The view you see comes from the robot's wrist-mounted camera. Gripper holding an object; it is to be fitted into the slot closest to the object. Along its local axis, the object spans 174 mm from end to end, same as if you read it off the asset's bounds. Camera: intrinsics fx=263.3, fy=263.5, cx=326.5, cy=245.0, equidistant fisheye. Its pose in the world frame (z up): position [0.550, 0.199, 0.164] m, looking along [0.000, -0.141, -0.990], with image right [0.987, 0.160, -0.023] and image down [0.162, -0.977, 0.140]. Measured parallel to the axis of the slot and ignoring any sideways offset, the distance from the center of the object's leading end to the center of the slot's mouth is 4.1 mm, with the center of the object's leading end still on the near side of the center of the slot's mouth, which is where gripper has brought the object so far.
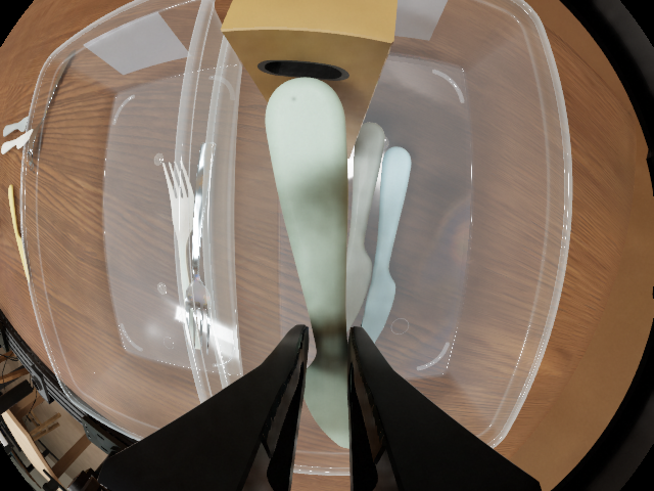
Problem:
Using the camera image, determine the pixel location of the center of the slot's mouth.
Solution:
(302, 70)
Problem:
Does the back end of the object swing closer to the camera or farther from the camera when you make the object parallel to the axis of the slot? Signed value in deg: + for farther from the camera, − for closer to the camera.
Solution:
-8
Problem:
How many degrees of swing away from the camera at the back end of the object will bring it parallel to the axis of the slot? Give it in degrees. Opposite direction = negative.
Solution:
-8
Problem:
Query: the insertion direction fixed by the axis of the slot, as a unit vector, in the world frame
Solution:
[0.00, 1.00, 0.00]
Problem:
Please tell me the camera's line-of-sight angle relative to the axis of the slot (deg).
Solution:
61
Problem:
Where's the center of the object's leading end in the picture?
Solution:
(299, 78)
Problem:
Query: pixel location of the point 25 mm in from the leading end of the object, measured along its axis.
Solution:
(309, 162)
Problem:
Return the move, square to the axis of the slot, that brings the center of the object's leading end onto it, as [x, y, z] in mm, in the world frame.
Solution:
[-0.1, 0.0, -2.1]
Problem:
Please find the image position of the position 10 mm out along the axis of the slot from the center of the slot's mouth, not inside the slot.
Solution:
(295, 99)
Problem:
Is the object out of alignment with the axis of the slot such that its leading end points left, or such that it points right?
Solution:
Left
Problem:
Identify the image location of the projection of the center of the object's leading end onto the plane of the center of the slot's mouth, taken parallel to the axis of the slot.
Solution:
(302, 66)
